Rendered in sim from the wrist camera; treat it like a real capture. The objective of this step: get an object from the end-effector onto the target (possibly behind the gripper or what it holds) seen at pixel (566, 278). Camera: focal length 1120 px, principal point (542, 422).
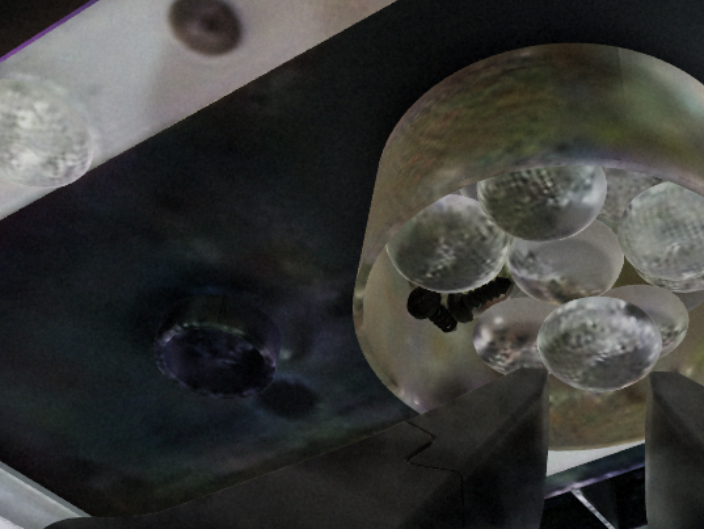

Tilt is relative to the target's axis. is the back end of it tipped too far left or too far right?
left
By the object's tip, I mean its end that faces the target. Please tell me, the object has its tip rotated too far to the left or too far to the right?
Too far to the right.
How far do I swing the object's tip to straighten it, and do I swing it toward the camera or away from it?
2°, toward the camera
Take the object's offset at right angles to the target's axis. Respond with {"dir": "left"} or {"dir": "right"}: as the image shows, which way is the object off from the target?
{"dir": "right"}
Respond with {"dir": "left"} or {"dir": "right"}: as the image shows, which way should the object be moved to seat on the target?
{"dir": "left"}
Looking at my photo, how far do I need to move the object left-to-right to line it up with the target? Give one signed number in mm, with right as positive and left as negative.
-4 mm
